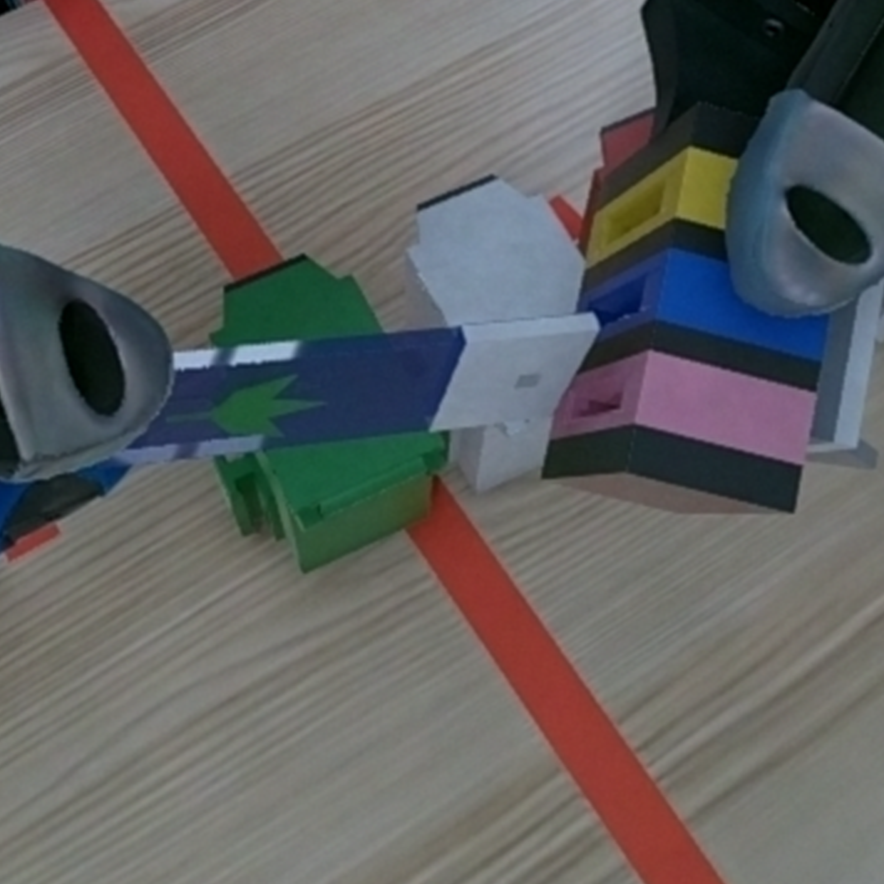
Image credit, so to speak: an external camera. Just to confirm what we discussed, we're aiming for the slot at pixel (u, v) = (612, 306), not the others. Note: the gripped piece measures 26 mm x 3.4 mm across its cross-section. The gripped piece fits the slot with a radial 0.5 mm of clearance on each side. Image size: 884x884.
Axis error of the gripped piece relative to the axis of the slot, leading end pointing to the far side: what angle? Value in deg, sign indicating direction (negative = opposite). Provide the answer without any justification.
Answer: 11

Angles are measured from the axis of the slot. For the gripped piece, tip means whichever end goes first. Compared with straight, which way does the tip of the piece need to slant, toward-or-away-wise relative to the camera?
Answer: Toward the camera

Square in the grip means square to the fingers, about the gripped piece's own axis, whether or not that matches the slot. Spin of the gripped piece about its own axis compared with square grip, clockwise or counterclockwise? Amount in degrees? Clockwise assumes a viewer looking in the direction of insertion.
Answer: Counterclockwise, 14 degrees

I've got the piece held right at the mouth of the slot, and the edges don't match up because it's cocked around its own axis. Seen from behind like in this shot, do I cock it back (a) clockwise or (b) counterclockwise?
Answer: a

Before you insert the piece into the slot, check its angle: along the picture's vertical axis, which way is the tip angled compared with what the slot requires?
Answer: Up

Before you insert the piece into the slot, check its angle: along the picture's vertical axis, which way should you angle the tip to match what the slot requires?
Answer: Down

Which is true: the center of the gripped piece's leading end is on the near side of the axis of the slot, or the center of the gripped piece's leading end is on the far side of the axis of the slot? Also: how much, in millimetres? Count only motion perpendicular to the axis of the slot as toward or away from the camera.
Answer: Near side, 5.3 mm

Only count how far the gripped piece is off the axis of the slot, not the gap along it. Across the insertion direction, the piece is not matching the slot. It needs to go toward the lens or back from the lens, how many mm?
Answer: Back from the lens, 5.3 mm.

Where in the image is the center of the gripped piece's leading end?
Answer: [572, 367]

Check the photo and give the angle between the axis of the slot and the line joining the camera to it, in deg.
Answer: 73 degrees

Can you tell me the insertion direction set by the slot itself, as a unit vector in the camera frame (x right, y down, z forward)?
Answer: [0.96, 0.24, 0.12]

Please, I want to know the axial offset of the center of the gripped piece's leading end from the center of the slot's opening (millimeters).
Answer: 5.5 mm

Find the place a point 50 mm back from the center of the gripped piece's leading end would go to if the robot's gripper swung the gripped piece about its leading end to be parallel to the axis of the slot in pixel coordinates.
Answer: [272, 290]

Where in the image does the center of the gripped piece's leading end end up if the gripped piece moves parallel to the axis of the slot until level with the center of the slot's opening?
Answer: [604, 375]

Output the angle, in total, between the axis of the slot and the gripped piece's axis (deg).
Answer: 21 degrees
